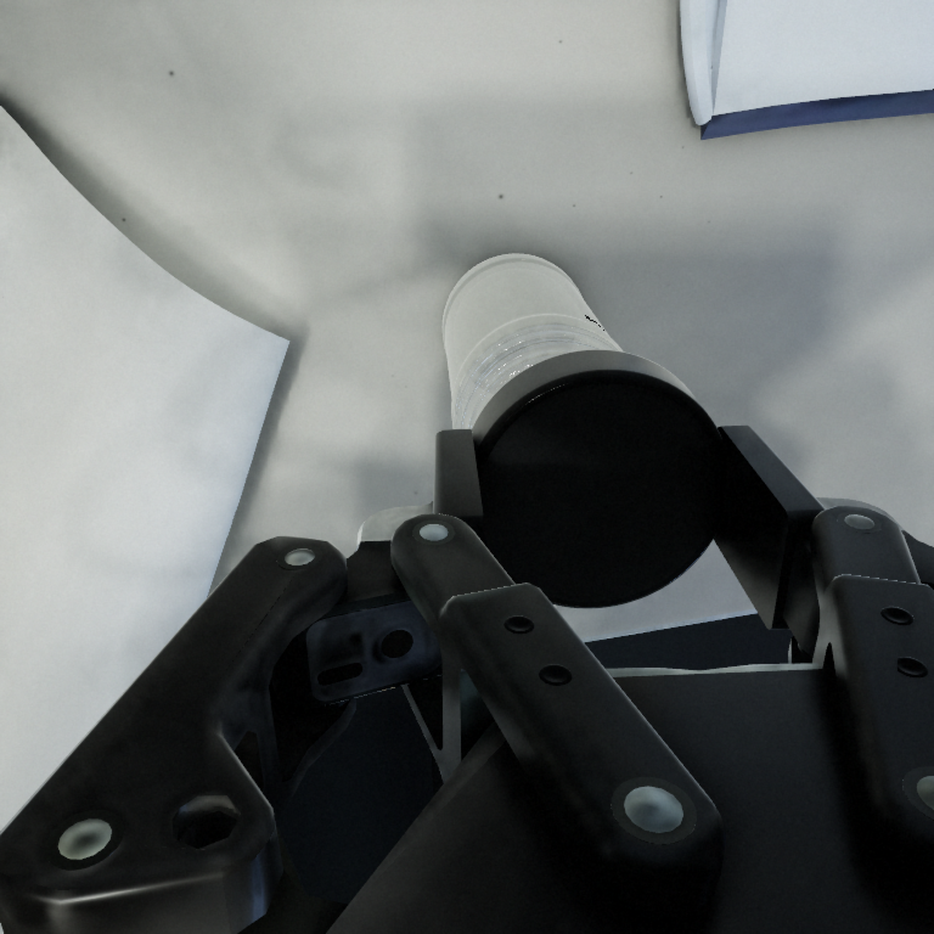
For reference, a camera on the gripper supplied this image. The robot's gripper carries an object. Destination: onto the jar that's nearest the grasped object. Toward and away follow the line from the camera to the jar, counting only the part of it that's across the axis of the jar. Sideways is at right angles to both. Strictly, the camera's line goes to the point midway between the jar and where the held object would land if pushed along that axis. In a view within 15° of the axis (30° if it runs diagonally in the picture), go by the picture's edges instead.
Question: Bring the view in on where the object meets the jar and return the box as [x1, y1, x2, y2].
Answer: [420, 250, 840, 670]
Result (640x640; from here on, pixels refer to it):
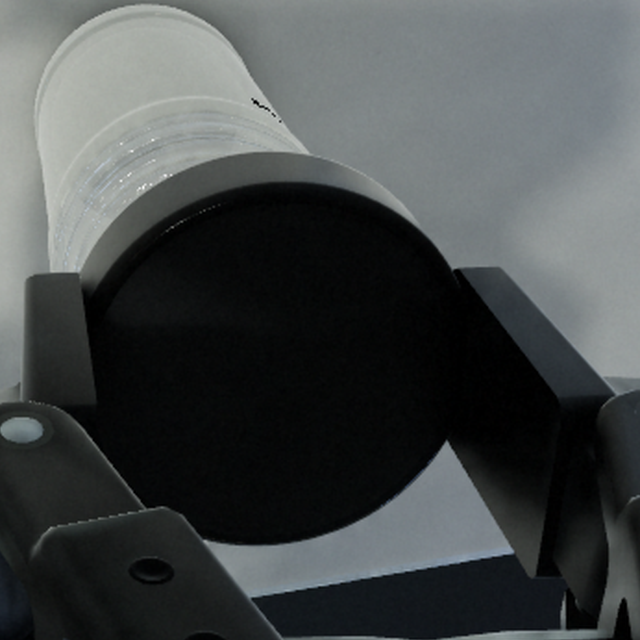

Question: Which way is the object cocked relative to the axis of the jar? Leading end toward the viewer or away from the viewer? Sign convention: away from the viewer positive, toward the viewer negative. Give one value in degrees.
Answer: 1

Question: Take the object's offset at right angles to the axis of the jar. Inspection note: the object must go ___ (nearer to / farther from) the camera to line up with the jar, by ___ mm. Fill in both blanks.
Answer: Farther from, 5.8 mm

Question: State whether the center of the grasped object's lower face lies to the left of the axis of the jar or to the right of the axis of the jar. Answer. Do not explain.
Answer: right

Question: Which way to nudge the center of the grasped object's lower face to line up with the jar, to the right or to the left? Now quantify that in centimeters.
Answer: left, 0.35 cm
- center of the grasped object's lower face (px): [255, 334]
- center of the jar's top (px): [212, 294]
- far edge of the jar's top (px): [258, 407]
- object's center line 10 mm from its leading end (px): [269, 368]
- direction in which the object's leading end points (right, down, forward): [-0.05, -0.42, 0.91]
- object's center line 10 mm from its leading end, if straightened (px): [270, 368]
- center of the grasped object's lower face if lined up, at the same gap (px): [245, 380]
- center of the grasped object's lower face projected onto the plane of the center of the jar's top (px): [220, 252]
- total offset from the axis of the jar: 0.68 cm
